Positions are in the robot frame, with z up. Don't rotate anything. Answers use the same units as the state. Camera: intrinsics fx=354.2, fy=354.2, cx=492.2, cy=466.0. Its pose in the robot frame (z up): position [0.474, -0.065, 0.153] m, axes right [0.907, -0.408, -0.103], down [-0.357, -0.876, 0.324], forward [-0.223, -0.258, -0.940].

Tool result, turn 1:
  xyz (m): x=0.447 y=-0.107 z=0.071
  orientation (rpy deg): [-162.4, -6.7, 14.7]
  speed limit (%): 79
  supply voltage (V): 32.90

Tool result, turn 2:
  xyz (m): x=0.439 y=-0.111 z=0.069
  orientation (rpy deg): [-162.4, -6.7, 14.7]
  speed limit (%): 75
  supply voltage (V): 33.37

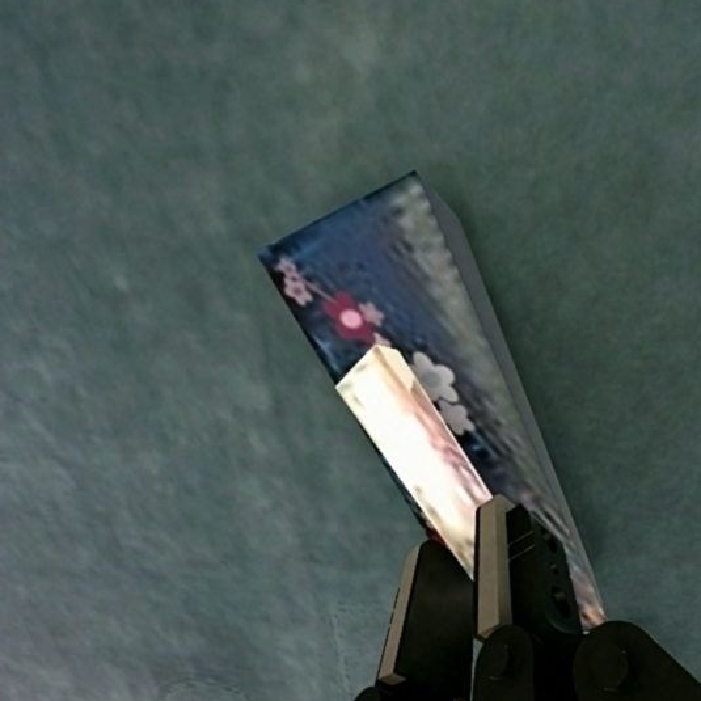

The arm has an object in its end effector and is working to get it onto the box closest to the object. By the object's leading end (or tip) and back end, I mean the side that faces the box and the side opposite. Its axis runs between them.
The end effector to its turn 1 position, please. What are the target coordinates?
x=0.447 y=-0.107 z=0.071
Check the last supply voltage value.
33.37 V
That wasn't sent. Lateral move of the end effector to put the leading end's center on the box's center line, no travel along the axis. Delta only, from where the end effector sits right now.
x=0.000 y=-0.001 z=0.000
